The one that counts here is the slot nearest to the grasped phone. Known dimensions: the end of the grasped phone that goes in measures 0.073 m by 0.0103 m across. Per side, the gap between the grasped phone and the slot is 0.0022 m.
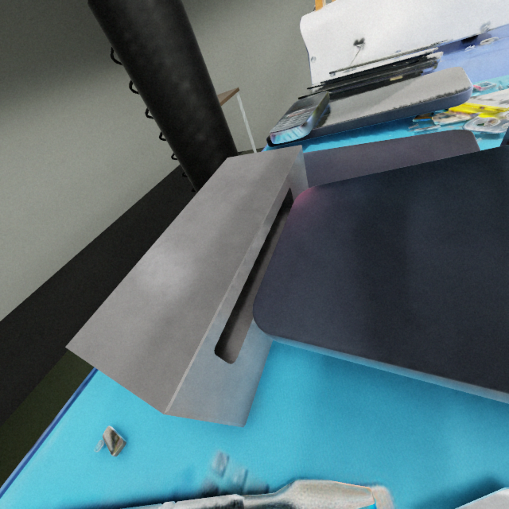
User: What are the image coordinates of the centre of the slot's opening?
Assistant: [267, 259]

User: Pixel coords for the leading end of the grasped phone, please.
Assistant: [280, 249]

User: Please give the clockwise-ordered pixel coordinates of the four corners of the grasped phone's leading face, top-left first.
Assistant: [295, 194], [301, 210], [260, 324], [247, 311]

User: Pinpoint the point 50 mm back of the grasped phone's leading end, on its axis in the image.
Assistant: [434, 244]

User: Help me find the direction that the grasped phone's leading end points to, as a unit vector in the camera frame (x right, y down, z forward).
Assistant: [-0.81, 0.02, 0.58]

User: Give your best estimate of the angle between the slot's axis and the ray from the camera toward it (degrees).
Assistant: 65 degrees

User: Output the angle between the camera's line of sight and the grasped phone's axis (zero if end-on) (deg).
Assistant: 62 degrees

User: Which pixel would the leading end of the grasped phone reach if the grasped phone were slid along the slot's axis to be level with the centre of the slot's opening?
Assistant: [276, 249]

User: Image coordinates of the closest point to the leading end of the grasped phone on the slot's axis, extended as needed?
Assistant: [271, 259]

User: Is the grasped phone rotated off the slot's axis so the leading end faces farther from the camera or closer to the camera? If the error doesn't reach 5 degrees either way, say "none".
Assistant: farther

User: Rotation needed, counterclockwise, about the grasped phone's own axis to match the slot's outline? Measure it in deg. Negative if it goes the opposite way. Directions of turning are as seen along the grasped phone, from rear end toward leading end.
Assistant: -1

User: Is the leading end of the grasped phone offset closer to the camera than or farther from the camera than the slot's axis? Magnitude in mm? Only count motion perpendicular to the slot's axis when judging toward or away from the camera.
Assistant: farther, 8.5 mm

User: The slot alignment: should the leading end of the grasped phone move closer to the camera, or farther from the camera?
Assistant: closer

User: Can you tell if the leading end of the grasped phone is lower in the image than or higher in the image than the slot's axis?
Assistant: higher

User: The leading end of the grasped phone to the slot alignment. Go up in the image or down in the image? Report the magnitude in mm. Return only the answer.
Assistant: down, 4.3 mm

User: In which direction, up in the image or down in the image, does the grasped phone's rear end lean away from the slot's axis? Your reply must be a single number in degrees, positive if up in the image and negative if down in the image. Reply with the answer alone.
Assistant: 5

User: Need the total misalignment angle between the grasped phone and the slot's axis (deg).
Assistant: 9 degrees
